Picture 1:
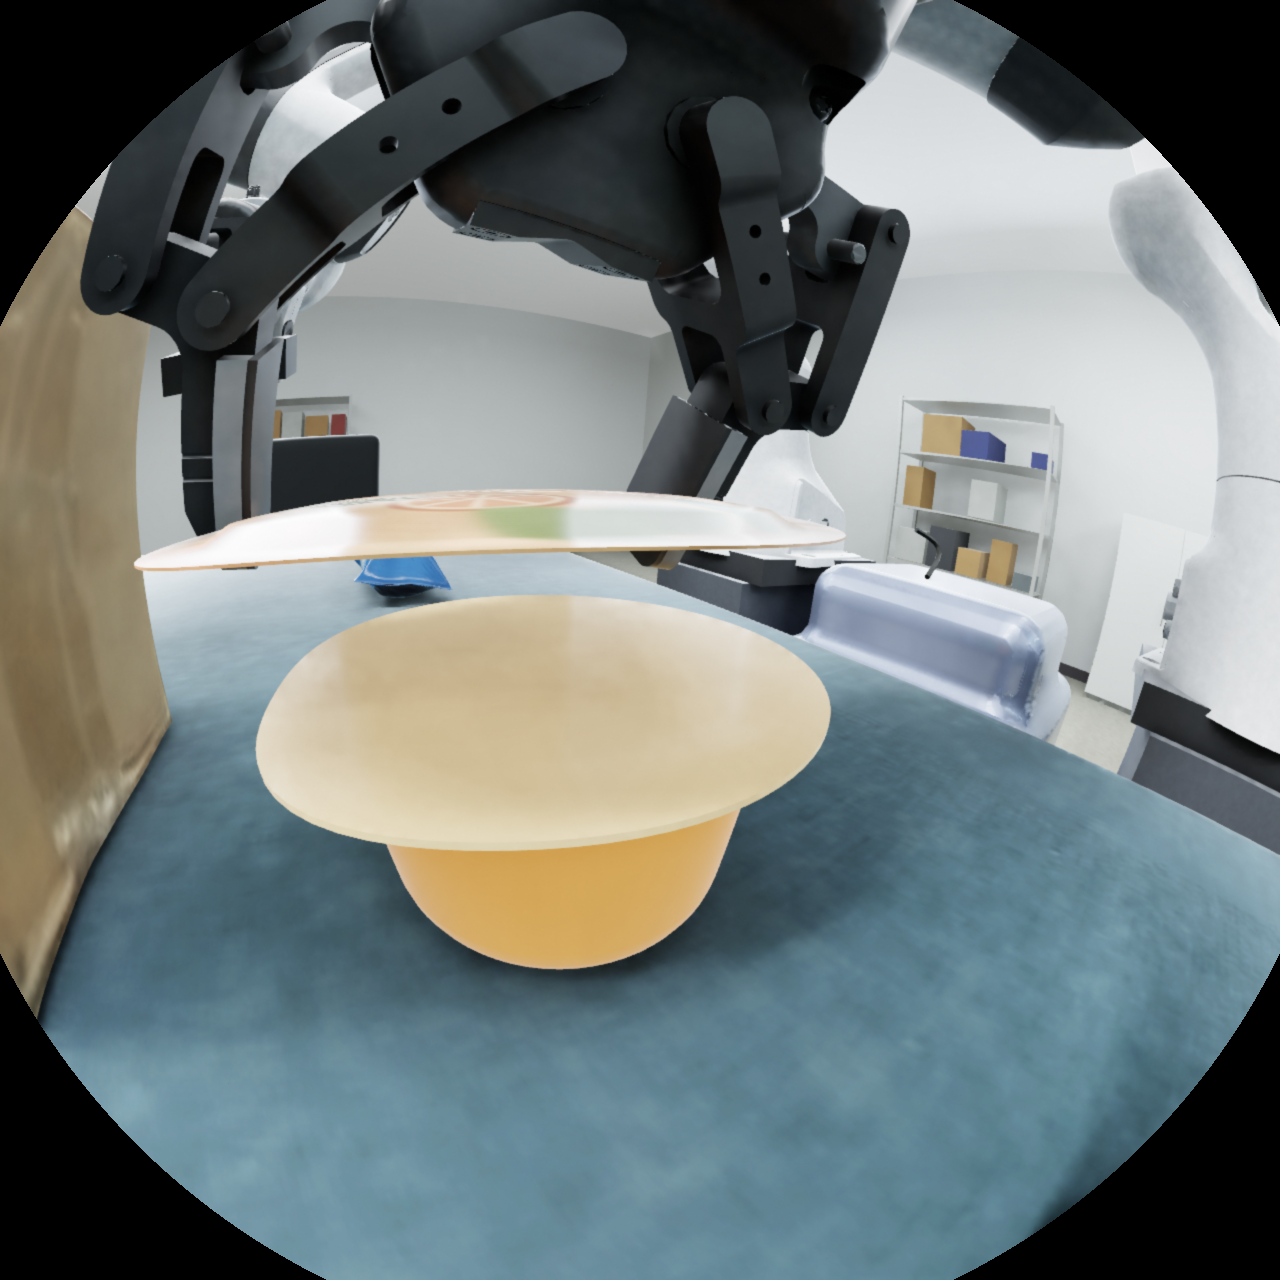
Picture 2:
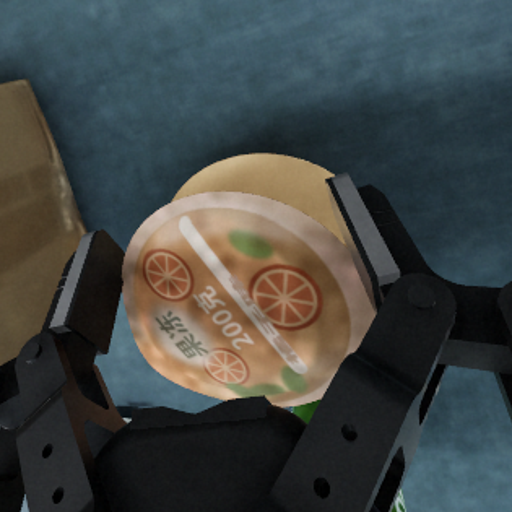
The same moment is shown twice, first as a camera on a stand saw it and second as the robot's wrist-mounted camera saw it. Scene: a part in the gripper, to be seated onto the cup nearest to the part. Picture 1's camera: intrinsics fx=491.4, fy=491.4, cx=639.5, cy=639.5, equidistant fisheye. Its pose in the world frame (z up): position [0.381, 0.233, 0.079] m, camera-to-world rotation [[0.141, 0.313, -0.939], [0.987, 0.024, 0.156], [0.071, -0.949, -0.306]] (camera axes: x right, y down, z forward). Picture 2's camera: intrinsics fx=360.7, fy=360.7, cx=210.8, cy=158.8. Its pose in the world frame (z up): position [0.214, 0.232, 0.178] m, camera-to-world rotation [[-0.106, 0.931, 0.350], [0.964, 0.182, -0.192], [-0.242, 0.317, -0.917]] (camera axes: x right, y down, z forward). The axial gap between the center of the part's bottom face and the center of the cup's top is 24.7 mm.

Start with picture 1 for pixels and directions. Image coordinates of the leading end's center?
(501, 510)
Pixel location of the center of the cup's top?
(546, 660)
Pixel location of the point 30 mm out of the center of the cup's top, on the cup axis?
(552, 474)
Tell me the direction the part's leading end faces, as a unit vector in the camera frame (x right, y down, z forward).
[-0.05, 0.95, 0.31]
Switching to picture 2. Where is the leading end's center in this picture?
(231, 312)
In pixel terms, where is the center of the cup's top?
(261, 264)
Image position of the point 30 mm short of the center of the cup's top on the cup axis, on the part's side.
(250, 316)
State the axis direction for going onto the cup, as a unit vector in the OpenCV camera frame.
[0.24, -0.32, 0.92]
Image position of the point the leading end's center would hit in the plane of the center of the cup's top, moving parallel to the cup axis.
(242, 271)
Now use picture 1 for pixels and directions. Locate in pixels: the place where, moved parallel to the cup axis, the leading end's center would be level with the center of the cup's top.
(501, 672)
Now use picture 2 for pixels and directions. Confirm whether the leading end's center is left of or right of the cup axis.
Left
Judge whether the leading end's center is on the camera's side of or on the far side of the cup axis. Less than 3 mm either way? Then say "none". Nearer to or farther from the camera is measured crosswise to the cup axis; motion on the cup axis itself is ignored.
Far side
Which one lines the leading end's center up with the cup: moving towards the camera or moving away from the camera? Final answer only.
Towards
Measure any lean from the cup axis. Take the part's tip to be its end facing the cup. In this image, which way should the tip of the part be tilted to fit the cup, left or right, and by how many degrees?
Left, 1.5 degrees
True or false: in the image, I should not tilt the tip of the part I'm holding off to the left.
False
